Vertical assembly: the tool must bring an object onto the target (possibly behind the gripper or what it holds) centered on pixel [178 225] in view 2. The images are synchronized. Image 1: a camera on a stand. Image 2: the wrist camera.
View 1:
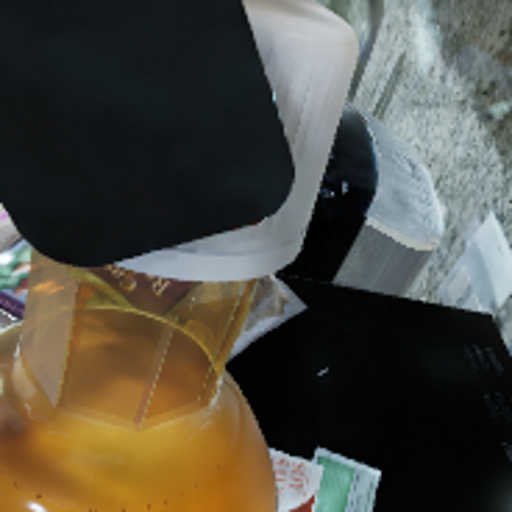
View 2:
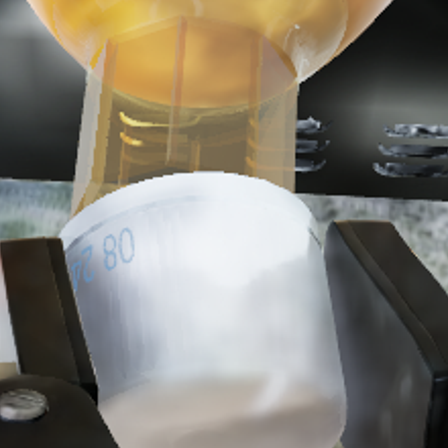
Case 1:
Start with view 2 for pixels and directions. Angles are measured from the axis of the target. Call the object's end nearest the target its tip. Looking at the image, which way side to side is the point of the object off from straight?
Left
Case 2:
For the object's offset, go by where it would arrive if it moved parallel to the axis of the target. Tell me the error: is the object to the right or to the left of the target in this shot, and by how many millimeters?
To the right, 0.7 millimeters
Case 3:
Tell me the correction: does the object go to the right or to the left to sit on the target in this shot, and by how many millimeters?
To the left, 0.7 millimeters
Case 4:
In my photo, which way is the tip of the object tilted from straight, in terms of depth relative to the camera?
Away from the camera
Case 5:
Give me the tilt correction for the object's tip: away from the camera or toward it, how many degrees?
Toward the camera, 4°
